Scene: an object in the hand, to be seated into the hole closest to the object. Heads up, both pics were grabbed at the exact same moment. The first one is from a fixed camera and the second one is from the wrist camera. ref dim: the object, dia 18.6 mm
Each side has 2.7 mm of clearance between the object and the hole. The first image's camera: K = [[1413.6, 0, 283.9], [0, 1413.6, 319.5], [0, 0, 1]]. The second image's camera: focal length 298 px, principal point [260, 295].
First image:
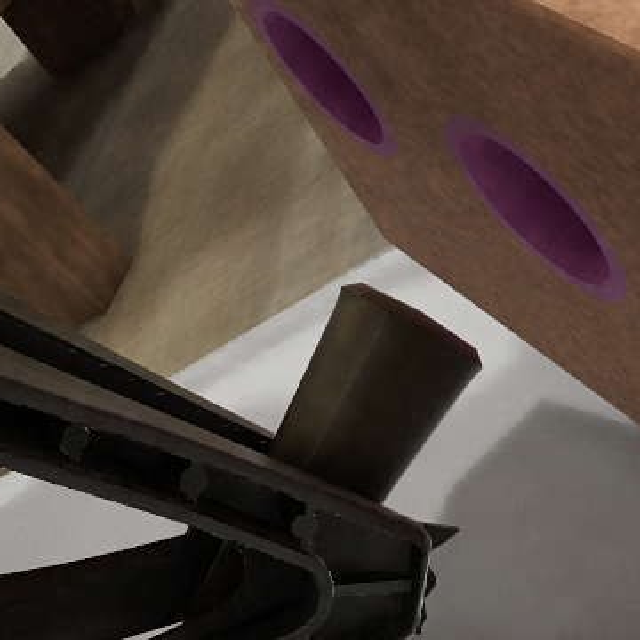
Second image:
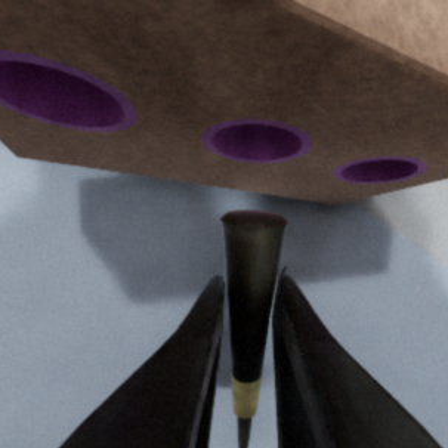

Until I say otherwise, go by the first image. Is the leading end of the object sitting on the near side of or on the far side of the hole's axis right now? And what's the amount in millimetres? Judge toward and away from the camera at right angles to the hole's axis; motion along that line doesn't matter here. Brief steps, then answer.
The first image: leading end at [421, 311], hole at [532, 210]
The second image: leading end at [254, 212], hole at [256, 144]
Let g be the gap along the axis, d the offset away from the first image's camera, and s the offset downward in the first image
s ≈ -0.5 mm
In the first image it looks 16.9 mm out along the axis: 0.96 g + 0.27 d = 16.9
In the second image it looks 0.1 mm across the axis (right is positive): -0.91 d + 0.41 s = 0.1
Solving: g = 17.7 mm, d = -0.3 mm
Final answer: Near side, 0.3 mm

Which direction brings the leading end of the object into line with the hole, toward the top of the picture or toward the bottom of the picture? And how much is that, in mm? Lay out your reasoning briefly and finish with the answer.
Leading end at [421, 311], hole at [532, 210]
Gap along the axis ≈ 17.6 mm
Pushed straight in, it lands at [530, 206]
Its miss has a component of 4.4 px toward the top of the picture
Scale that way ≈ 8.67 px/mm
Offset = 4.4 / 8.67 = 0.5 mm
Final answer: Down, 0.5 mm

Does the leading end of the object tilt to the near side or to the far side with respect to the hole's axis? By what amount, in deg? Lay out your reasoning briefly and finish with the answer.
If it were straight, the object would be seen about 80° from end-on
It's seen about 89° from end-on
Its back end leans 89 - 80 = 9° to the far side, so its leading end points to the near side
Final answer: Near side, 9°

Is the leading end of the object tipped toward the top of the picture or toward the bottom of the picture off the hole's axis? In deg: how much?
Up, 16°
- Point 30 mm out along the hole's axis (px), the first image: [346, 389]
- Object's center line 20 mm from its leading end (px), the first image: [333, 461]
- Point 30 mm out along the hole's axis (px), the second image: [253, 258]
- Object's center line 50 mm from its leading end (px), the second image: [247, 362]
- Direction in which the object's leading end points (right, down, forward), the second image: [0.06, -0.91, -0.41]
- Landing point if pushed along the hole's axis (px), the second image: [257, 144]

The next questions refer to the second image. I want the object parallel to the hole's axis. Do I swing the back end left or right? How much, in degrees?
Right, 1°
